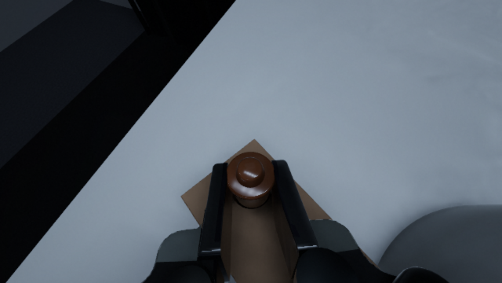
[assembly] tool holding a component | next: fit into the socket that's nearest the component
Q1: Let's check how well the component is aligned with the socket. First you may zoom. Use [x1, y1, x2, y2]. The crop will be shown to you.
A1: [200, 140, 300, 240]
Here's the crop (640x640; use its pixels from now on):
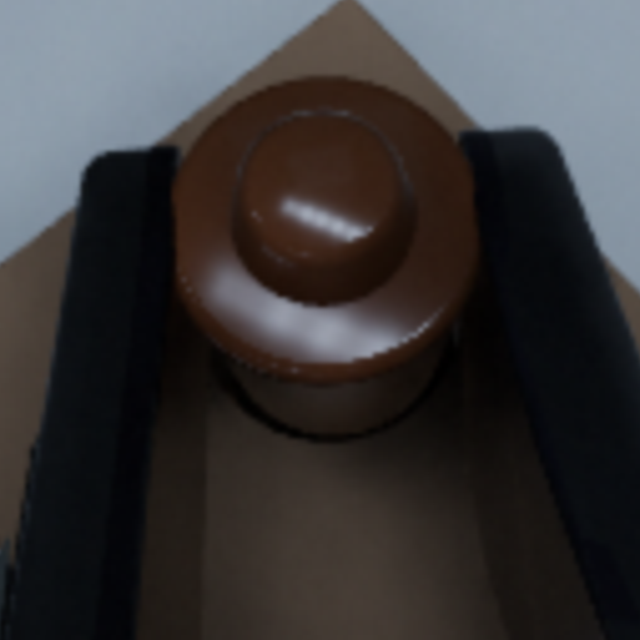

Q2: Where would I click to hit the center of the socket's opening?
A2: (329,303)

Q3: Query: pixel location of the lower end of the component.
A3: (334,322)

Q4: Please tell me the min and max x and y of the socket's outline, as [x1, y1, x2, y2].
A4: [197, 176, 462, 442]

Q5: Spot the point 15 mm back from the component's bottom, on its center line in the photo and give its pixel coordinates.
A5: (328,262)

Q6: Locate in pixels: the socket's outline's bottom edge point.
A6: (329,442)

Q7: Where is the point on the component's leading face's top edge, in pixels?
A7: (334,217)

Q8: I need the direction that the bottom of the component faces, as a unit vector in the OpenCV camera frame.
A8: [0.03, 0.49, 0.87]

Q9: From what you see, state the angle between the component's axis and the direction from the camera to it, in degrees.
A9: 15°

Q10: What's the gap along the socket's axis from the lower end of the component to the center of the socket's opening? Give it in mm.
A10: Hard to tell from nearly end-on: roughly 0 to 9 mm. A look from the side would help.

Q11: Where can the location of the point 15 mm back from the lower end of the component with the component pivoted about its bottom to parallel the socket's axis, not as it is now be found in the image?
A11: (322,274)

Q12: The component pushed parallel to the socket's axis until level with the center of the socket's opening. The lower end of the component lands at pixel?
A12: (335,327)

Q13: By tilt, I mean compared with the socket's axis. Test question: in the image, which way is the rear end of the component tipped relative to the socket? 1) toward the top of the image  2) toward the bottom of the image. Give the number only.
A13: 1

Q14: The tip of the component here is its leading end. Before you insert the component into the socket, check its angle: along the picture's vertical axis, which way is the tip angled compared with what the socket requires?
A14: Down

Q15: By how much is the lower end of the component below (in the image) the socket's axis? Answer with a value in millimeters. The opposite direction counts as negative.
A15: 1.9

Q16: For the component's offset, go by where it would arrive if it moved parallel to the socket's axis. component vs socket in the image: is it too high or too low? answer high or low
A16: low

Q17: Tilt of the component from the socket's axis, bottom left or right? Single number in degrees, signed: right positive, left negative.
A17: -2

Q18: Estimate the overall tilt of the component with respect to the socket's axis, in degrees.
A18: 3°
